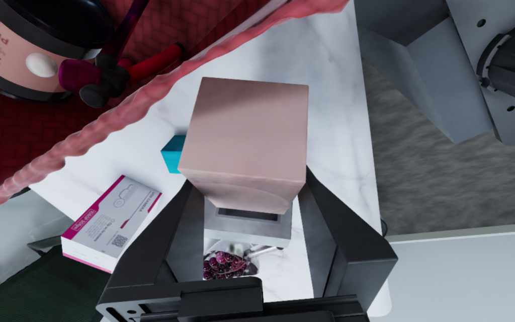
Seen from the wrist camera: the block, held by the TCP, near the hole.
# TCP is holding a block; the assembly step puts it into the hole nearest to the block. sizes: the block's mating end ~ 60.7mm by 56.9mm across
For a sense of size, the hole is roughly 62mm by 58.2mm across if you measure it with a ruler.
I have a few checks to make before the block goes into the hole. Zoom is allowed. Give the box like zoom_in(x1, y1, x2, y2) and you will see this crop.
zoom_in(100, 40, 350, 290)
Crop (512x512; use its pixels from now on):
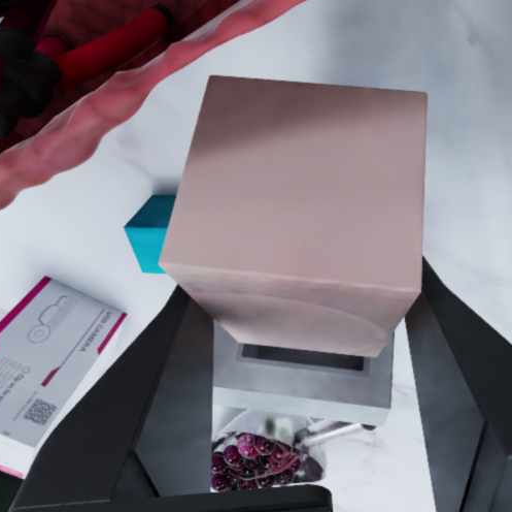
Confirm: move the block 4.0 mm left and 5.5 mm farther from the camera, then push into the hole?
Not yet. Swing the block's rear end 9 degrees farther from the camera, pivoting on its leading end. Then make that move, and slide it straight in.
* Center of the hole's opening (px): [309, 310]
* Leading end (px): [314, 287]
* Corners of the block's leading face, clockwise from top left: [259, 224], [384, 237], [377, 358], [237, 342]
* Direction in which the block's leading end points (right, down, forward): [0.01, 0.38, 0.93]
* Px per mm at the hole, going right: 1.9
